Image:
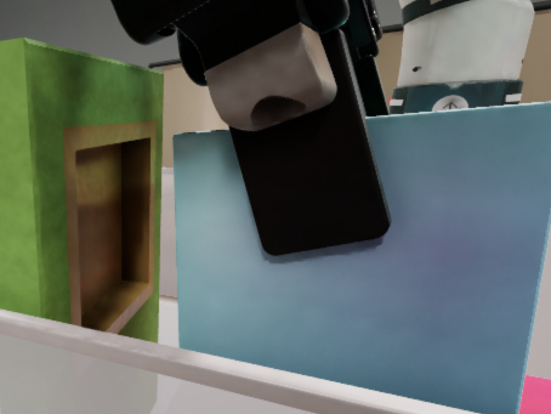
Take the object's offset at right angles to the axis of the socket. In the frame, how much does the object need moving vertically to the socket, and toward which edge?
3.5 mm, toward the bottom edge

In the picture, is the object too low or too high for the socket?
It's too high in the picture.

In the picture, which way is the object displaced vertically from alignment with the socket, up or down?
Up

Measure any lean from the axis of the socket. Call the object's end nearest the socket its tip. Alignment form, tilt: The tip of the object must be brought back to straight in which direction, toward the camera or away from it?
The tip must be brought back 11° toward the camera.

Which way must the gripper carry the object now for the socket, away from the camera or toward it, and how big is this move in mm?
Away from the camera, 2.5 mm.
